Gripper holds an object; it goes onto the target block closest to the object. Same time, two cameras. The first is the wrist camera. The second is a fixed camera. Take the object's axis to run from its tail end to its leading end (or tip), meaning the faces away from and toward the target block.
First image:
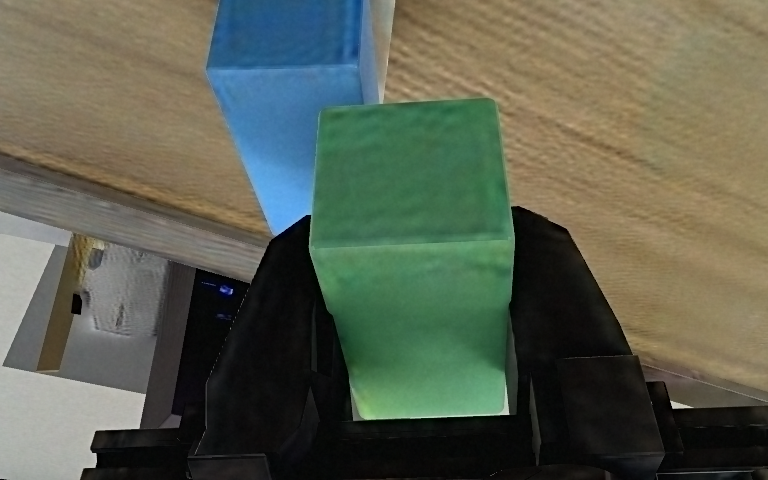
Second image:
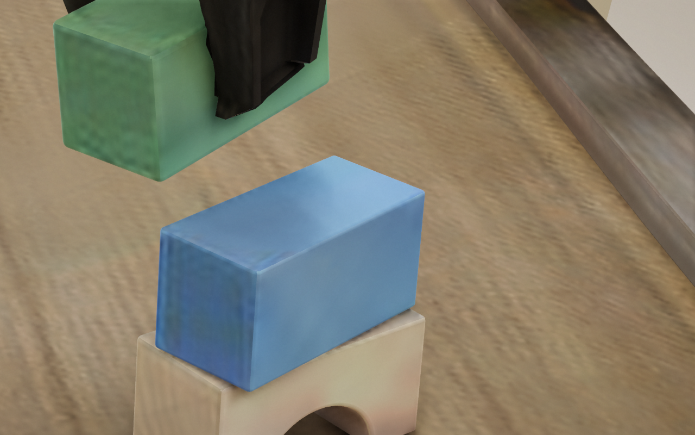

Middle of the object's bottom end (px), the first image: (417, 210)
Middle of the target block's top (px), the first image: (307, 164)
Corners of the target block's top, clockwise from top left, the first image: (202, 70), (357, 64), (385, 235), (271, 237)
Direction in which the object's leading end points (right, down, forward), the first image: [0.00, -0.79, 0.61]
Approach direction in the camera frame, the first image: [0.03, -0.86, 0.51]
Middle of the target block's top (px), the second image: (295, 209)
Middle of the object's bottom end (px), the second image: (198, 115)
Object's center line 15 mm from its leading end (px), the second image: (194, 53)
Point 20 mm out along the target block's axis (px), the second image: (301, 124)
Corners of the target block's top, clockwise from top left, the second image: (156, 228), (329, 151), (429, 190), (258, 272)
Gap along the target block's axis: 16.1 mm
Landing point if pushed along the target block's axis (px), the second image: (195, 182)
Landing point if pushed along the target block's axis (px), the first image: (418, 144)
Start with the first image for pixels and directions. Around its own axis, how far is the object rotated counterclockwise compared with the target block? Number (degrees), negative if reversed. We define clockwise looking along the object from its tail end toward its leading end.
1
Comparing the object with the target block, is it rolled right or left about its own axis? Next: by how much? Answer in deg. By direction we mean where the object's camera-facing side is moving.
1° left
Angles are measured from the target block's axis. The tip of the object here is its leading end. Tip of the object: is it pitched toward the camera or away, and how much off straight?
Away, 7°
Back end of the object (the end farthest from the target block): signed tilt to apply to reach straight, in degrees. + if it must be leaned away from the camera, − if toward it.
7°
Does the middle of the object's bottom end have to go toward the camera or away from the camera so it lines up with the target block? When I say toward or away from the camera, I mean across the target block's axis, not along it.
Away
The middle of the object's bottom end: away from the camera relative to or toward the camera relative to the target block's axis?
Toward
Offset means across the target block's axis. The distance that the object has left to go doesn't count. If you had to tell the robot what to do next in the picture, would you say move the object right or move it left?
I'd say move it left.
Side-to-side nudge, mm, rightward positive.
-22.7 mm
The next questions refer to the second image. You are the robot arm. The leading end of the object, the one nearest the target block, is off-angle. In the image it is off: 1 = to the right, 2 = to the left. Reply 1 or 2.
1
